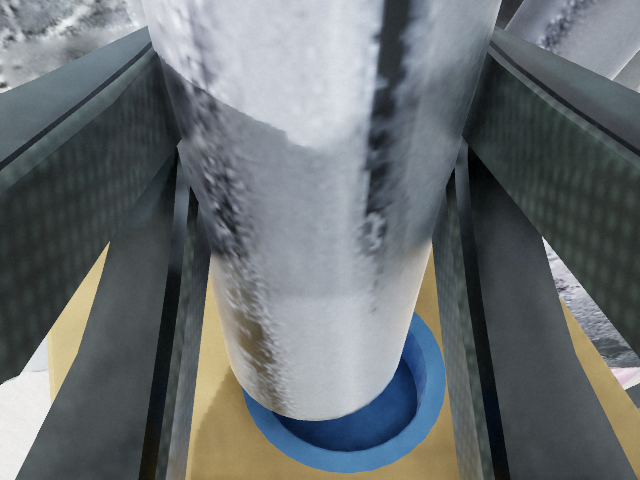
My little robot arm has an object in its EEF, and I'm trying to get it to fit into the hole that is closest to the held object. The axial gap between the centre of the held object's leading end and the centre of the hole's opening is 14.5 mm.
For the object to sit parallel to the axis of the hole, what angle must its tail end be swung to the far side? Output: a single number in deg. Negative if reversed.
0
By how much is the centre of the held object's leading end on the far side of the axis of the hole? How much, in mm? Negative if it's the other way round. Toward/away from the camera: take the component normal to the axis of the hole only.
-1.0
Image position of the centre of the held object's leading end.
(314, 336)
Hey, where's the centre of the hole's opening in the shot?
(343, 367)
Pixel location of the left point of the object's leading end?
(227, 330)
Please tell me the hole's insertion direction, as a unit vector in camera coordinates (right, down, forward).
[-0.02, 0.61, 0.79]
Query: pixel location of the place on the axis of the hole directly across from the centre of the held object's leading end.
(347, 333)
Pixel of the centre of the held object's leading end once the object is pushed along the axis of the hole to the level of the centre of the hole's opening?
(313, 370)
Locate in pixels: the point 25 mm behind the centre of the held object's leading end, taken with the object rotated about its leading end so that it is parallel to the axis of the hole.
(315, 256)
